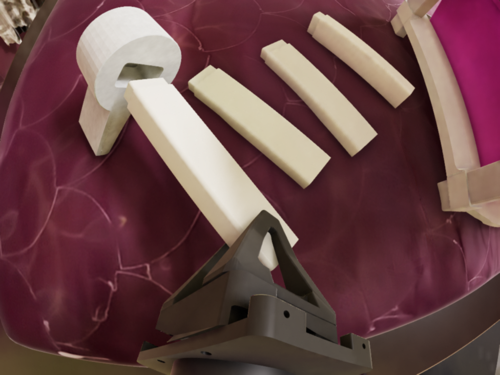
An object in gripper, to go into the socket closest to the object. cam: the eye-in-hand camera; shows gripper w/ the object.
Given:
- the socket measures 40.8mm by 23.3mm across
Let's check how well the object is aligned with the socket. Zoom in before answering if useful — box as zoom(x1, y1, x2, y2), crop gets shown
zoom(70, 20, 270, 220)
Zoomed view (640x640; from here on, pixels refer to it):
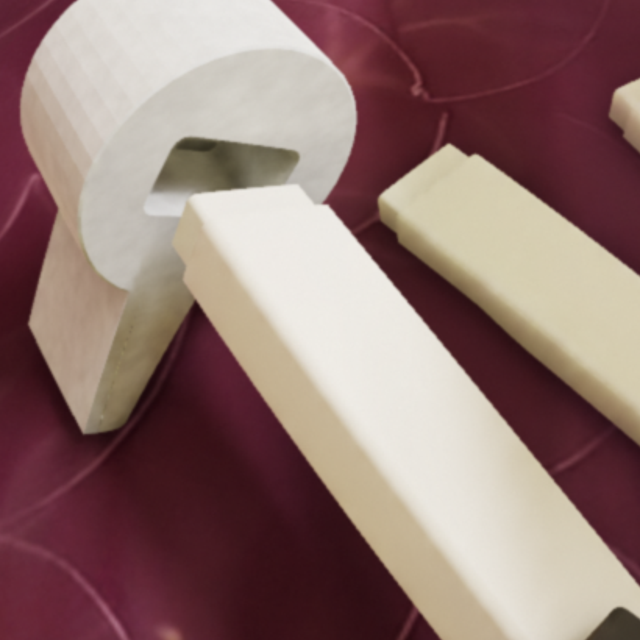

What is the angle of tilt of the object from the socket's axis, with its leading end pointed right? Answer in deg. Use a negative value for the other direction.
0

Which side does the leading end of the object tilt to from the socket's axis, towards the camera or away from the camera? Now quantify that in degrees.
2 degrees towards

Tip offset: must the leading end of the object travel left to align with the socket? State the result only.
no

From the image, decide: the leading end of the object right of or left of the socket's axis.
left

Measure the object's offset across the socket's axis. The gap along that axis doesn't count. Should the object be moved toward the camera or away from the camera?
toward the camera

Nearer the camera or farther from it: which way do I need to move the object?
Nearer the camera.

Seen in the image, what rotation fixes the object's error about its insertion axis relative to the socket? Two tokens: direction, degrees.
clockwise 9

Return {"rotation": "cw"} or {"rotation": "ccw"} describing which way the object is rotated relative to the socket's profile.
{"rotation": "ccw"}

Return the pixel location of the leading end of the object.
[237, 214]

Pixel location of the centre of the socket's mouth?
[224, 180]

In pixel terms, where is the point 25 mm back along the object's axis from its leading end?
[286, 280]

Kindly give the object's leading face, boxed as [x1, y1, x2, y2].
[170, 183, 302, 248]

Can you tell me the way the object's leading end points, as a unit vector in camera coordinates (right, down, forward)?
[-0.63, -0.77, 0.10]

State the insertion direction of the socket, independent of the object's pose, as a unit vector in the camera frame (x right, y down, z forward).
[-0.62, -0.77, 0.13]

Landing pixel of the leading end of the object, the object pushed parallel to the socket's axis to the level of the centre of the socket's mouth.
[219, 190]
